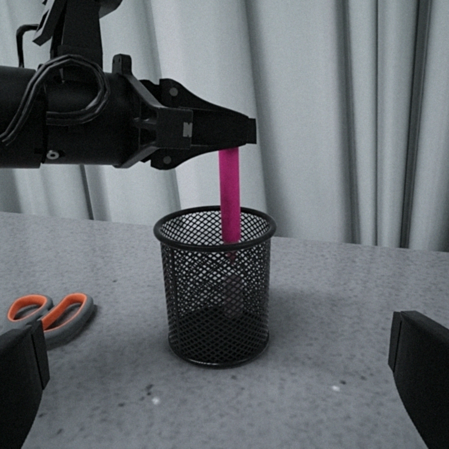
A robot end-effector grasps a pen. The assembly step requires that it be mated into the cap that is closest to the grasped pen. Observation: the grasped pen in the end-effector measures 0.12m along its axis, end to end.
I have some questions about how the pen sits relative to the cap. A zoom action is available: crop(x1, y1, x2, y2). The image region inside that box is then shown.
crop(180, 210, 280, 310)
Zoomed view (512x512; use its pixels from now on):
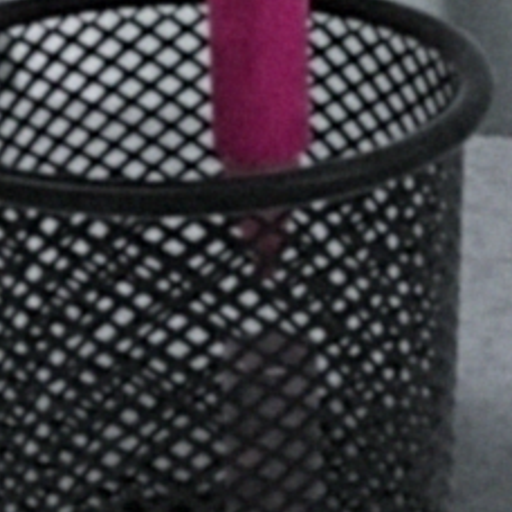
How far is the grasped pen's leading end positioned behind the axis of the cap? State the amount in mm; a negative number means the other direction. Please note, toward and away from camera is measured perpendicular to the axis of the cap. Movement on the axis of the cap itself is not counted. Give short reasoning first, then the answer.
Leading end at (265, 275), cap at (269, 350)
Gap along the axis ≈ 17.6 mm
Pushed straight in, it lands at (267, 372)
Its miss has a component of 22.0 px toward the viewer
Scale that way ≈ 2.8 px/mm
Offset = 22.0 / 2.8 = 7.9 mm
Final answer: -7.9
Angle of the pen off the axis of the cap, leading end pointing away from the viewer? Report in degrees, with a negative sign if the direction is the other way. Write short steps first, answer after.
If it were straight, the pen would be seen about 65° from end-on
It's seen about 65° from end-on
Its back end leans 65 - 65 = 0°
Final answer: 0
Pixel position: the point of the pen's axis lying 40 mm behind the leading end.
(257, 41)
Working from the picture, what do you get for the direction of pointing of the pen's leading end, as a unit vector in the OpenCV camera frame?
[0.03, 0.94, 0.33]
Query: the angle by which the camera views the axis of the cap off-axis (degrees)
63 degrees
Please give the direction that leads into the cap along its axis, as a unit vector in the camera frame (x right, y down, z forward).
[0.02, 0.94, 0.34]
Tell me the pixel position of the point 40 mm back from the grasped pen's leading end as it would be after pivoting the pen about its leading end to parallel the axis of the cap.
(260, 42)
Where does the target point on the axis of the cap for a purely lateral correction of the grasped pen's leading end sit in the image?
(268, 255)
